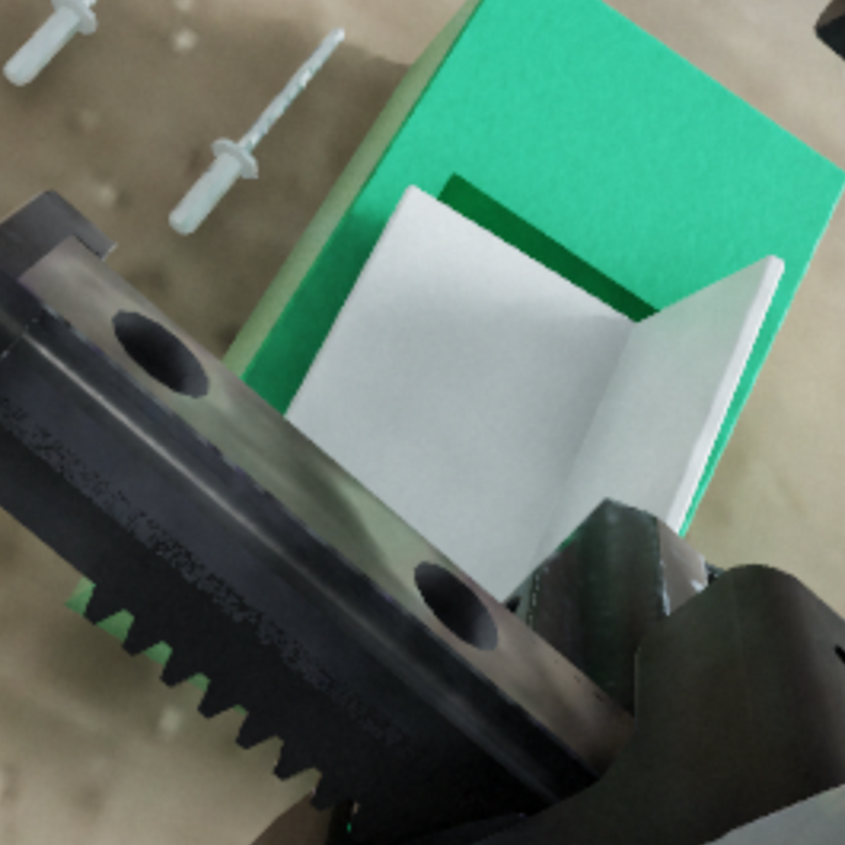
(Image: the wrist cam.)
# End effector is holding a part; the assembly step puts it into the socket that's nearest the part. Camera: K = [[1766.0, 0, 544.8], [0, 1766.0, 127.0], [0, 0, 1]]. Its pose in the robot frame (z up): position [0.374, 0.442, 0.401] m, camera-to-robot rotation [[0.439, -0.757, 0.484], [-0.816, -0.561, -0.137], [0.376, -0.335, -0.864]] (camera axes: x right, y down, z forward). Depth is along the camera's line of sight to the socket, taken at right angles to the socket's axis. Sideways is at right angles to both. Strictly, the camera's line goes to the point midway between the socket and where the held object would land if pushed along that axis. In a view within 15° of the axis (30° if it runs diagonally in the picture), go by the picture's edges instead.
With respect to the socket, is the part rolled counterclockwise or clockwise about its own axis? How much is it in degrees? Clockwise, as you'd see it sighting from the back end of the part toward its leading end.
3 degrees counterclockwise
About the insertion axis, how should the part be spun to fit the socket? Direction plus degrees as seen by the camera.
CW 3°
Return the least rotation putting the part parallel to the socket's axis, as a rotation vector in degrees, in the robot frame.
[-2, 0, 0]
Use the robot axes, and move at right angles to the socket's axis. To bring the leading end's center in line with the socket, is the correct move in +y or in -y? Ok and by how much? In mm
3.6 mm -y
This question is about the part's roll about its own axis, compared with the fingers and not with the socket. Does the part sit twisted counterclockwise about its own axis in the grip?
yes
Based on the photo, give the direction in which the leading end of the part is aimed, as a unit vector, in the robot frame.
[0.00, 0.03, -1.00]
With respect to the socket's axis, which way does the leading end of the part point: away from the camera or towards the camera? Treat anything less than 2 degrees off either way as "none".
none
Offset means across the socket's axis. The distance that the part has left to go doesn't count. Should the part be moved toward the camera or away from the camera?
away from the camera
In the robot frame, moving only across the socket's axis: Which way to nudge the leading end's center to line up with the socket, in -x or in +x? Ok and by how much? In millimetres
6.3 mm +x
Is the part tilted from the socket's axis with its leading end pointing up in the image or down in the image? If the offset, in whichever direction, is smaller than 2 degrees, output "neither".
neither
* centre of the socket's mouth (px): [490, 392]
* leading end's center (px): [452, 413]
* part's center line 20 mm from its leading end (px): [520, 379]
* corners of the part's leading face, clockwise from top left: [405, 188], [642, 333], [502, 655], [236, 505]
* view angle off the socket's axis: 24 degrees
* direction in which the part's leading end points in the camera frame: [-0.40, 0.32, 0.86]
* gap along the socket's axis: 4.2 mm
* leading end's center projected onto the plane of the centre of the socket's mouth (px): [440, 421]
